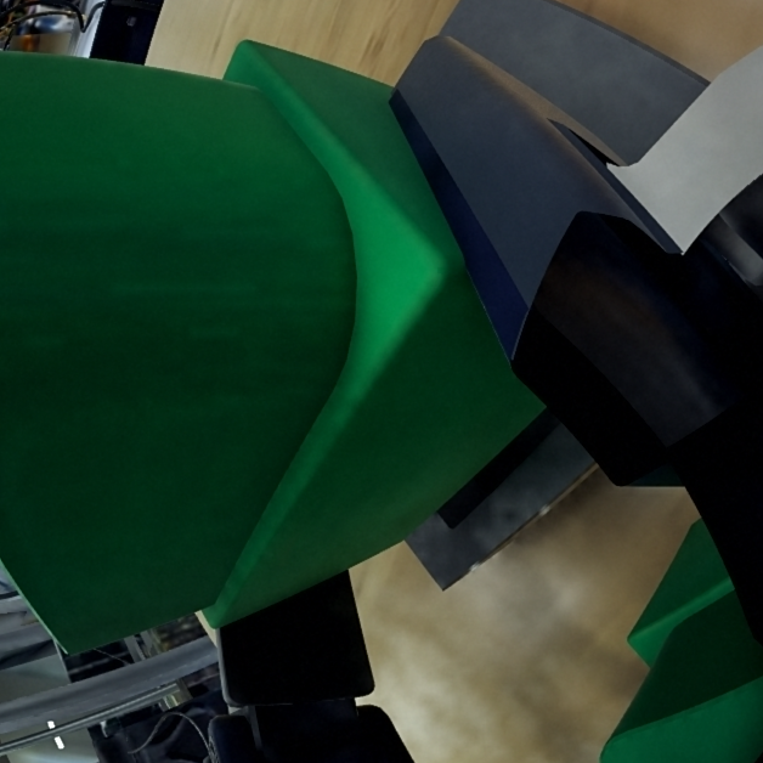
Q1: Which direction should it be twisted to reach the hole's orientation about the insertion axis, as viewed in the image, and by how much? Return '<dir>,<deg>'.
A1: counterclockwise,3

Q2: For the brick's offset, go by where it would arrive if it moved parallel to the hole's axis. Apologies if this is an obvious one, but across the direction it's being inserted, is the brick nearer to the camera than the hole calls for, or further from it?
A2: further

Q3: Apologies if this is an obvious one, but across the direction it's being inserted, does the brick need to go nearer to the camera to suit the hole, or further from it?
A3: nearer

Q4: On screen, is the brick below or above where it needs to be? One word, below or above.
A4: below

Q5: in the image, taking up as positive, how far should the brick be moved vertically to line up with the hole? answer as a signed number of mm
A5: +1 mm
